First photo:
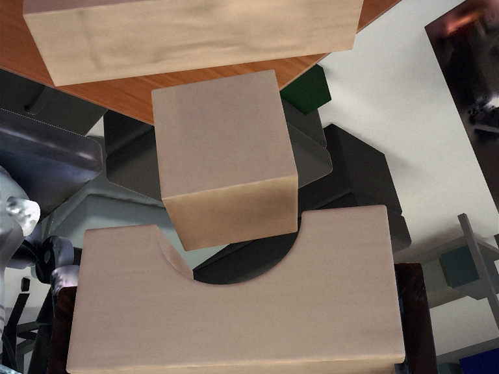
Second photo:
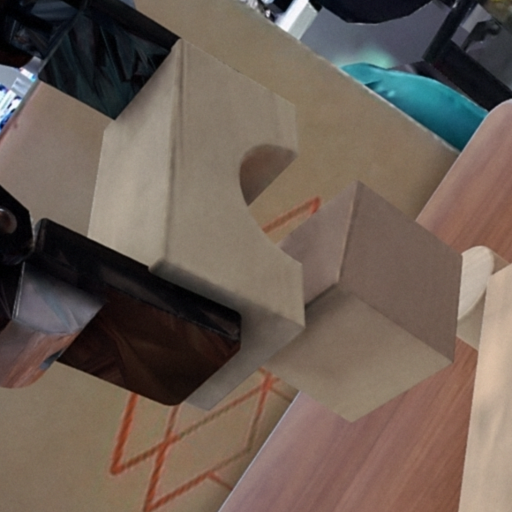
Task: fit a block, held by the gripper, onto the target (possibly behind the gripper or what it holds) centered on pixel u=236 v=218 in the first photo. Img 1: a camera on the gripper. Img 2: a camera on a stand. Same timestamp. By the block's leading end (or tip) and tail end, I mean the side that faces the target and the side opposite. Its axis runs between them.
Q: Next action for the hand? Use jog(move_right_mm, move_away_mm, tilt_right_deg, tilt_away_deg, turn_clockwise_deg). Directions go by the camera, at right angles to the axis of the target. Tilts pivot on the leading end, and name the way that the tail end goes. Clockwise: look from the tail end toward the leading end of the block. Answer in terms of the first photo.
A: jog(-0.5, 3.4, 9, -1, 7)
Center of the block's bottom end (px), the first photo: (242, 243)
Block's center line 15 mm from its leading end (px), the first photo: (242, 311)
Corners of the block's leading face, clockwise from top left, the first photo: (83, 228), (386, 202), (384, 257), (133, 274)
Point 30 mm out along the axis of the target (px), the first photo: (257, 348)
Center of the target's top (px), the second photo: (297, 265)
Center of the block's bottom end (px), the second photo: (255, 250)
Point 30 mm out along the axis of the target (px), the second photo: (170, 180)
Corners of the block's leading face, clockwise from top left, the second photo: (297, 105), (306, 329), (208, 414), (217, 190)
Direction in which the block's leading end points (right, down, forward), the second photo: [0.78, 0.41, 0.47]
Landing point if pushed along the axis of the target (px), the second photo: (287, 271)
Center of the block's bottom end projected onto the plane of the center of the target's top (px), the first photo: (237, 211)
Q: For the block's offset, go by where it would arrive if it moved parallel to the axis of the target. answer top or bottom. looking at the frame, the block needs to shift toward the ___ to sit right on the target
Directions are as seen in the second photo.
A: top
